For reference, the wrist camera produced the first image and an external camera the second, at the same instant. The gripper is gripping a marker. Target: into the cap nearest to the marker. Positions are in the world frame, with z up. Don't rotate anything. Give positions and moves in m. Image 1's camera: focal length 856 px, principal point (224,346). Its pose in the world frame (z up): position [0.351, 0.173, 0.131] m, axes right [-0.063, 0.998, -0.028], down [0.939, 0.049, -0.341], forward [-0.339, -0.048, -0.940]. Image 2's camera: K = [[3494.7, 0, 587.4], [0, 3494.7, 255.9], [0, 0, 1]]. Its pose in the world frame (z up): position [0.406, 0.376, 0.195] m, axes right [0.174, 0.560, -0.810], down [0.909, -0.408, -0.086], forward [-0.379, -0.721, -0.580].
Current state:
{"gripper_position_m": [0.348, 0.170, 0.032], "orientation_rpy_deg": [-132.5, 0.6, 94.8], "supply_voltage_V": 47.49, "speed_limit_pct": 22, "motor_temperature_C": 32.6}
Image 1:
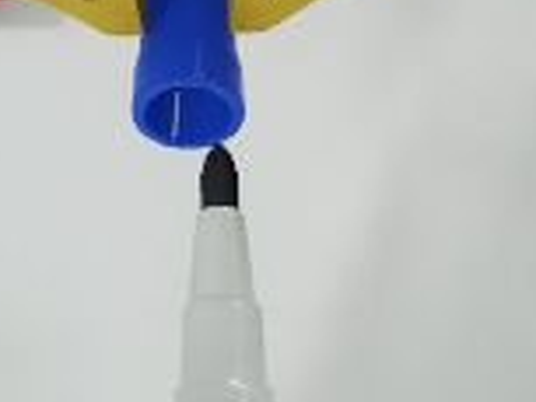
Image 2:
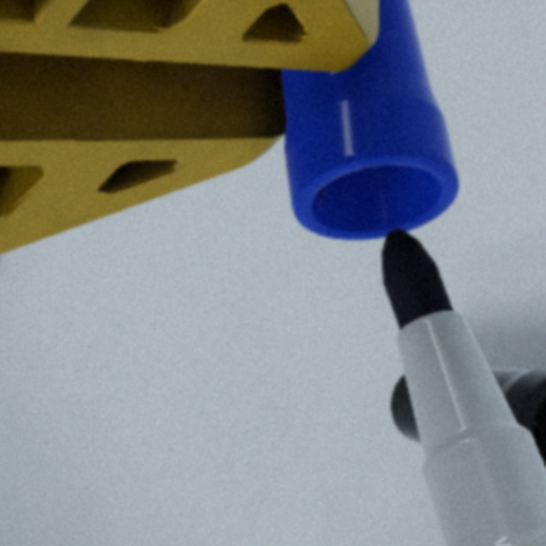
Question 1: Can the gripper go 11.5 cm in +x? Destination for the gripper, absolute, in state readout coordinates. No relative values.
[0.463, 0.170, 0.032]

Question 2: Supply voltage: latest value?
47.49 V
